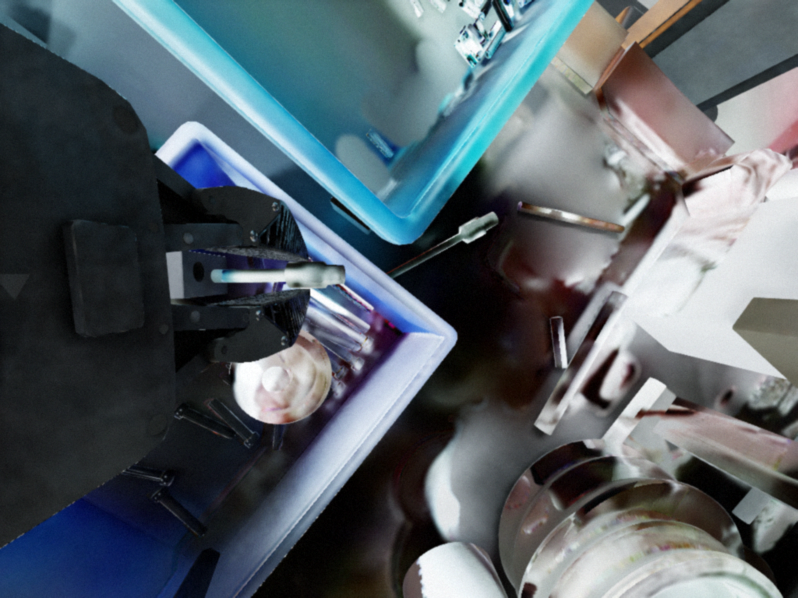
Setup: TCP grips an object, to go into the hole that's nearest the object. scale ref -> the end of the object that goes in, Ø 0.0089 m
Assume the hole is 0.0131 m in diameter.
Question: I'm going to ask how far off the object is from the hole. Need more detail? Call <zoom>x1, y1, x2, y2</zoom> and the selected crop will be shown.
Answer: <zoom>170, 240, 270, 340</zoom>
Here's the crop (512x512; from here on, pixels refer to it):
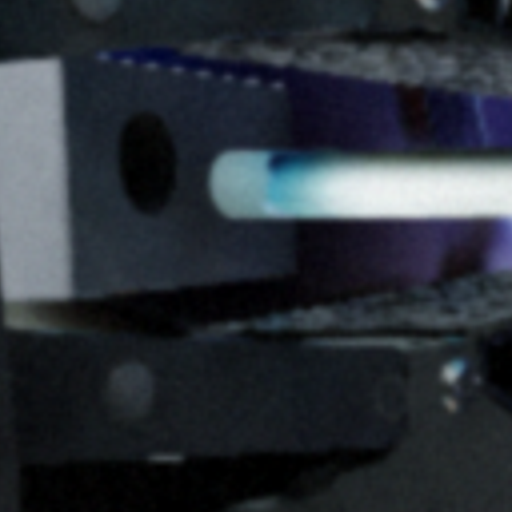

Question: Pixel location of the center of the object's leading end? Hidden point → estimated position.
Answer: x=233, y=185

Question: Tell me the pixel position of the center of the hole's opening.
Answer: x=148, y=163

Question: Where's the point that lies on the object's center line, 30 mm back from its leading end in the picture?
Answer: x=453, y=182

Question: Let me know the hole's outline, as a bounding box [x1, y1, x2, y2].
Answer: [118, 111, 176, 216]

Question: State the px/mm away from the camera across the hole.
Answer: 4.4

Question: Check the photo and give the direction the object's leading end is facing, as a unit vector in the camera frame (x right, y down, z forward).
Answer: [-1.00, 0.01, 0.06]

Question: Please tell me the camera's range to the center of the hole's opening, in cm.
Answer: 22.7 cm

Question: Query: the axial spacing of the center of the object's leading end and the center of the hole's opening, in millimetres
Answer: 5 mm

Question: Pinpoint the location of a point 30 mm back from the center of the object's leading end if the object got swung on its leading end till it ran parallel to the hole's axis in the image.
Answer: x=472, y=185

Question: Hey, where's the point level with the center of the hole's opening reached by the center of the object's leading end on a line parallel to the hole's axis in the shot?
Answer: x=194, y=184

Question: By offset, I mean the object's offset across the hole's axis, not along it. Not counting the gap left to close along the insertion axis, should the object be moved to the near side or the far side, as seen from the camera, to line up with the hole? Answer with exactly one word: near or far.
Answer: near

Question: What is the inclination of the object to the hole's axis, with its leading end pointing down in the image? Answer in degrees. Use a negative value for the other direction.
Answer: 1

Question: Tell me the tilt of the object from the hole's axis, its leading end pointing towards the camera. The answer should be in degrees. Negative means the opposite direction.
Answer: -11
